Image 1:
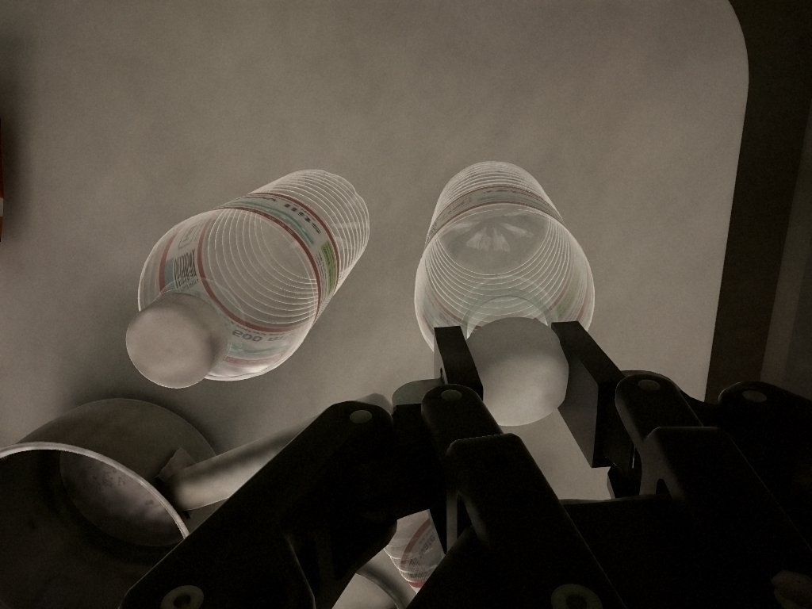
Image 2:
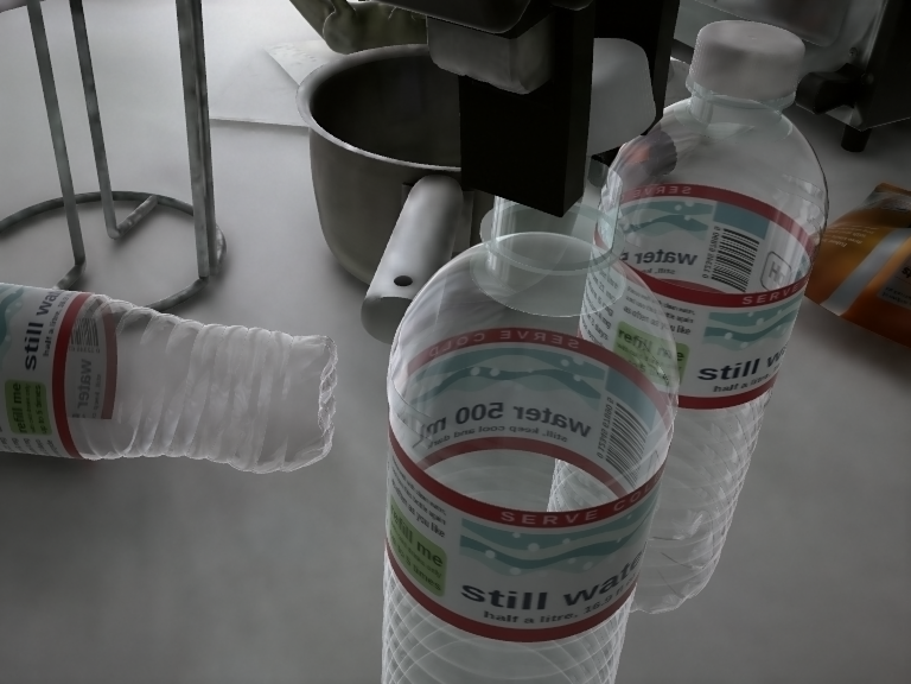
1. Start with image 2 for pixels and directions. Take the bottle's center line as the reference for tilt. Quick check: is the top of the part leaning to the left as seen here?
Yes.
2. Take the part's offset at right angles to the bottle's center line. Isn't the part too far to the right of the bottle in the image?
Yes
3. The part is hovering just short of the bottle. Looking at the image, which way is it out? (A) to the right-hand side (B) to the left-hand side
A
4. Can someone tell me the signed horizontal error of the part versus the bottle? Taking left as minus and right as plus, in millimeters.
+2.1 mm
